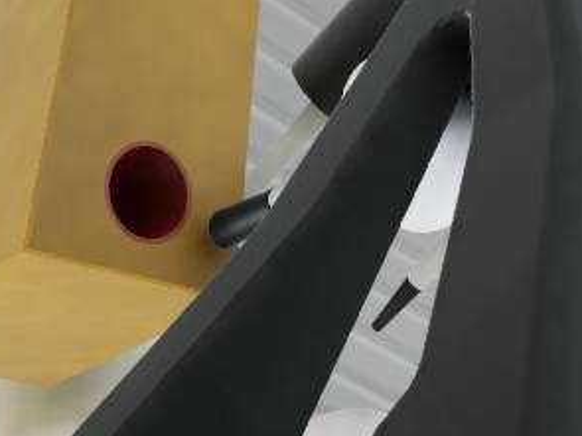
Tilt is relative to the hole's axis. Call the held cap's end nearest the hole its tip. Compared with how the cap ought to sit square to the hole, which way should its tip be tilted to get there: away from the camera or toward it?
Toward it
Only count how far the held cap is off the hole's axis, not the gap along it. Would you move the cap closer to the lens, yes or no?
Yes
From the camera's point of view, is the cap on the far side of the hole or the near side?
The far side
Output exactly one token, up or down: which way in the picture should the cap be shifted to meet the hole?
up
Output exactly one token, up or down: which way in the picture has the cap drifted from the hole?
down
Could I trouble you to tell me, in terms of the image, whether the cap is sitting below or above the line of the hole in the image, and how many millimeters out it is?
Below, 7.5 mm
